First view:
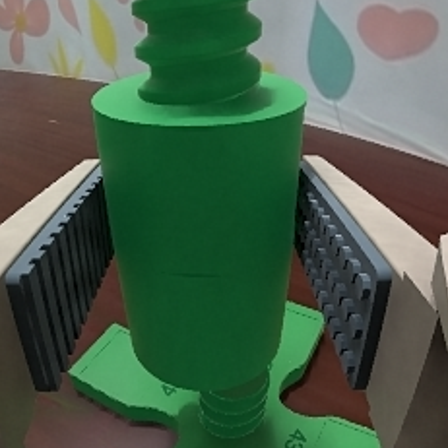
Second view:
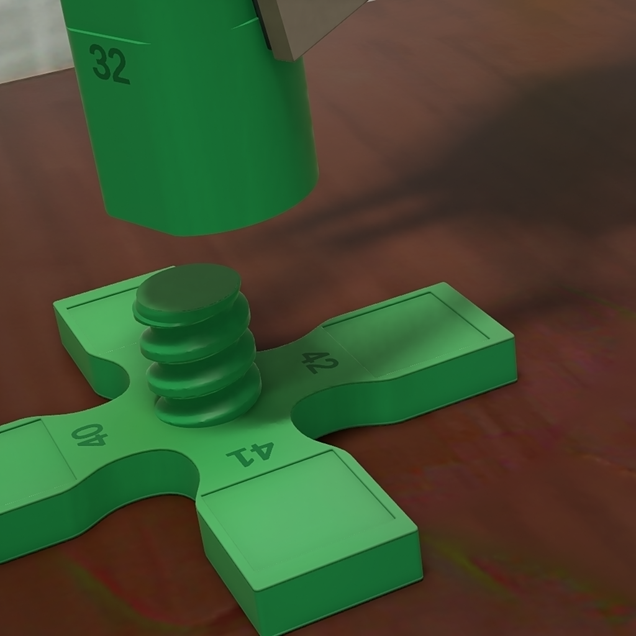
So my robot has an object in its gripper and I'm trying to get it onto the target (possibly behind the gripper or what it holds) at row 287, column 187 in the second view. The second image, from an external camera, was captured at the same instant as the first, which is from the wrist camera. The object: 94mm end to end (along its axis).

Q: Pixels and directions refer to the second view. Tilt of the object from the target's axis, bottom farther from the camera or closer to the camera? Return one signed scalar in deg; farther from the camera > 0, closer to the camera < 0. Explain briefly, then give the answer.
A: Bottom at [211, 185]
30 mm back along its center line: [185, 38]
If it were straight, that would be at [186, 37]
The difference has a component of 1.5 px closer to the camera
At about 1.61 px/mm, that's 1.5 / 1.61 = 0.9 mm
Its back end leans asin(0.9 / 30) = 2° that way, so its bottom points farther from the camera
=> +2

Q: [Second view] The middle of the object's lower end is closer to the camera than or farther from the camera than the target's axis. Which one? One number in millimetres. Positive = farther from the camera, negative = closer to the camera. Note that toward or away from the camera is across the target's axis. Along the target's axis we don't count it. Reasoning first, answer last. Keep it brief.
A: The second view: bottom at [211, 185], target at [187, 287]
The first view: bottom at [206, 330], target at [233, 371]
Let g be the gap along the axis, d the offset away from the second view's camera, and s the offset to the right in the second view
s ≈ 8.1 mm
In the second view it looks 18.5 mm out along the axis: 0.9 g + 0.44 d - 0.01 s = 18.5
In the first view it looks 10.9 mm out along the axis: 0.6 g - 0.51 d - 0.62 s = 10.9
Solving: g = 22.8 mm, d = -4.4 mm
=> -4.4

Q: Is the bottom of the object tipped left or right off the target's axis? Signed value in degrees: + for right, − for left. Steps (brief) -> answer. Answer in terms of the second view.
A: Bottom at [211, 185]
30 mm back along its center line: [185, 38]
If it were straight, that would be at [186, 37]
The difference has a component of 1.2 px left
At about 5.43 px/mm, that's 1.2 / 5.43 = 0.2 mm
Its back end leans asin(0.2 / 30) = 0° that way
=> 0
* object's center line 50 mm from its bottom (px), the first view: [201, 166]
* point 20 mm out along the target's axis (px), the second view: [171, 197]
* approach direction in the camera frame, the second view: [0.12, 0.87, 0.47]
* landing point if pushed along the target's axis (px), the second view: [229, 290]
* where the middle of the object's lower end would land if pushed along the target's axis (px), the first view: [206, 377]

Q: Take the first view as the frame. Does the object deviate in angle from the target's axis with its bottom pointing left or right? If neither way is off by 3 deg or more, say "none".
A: none
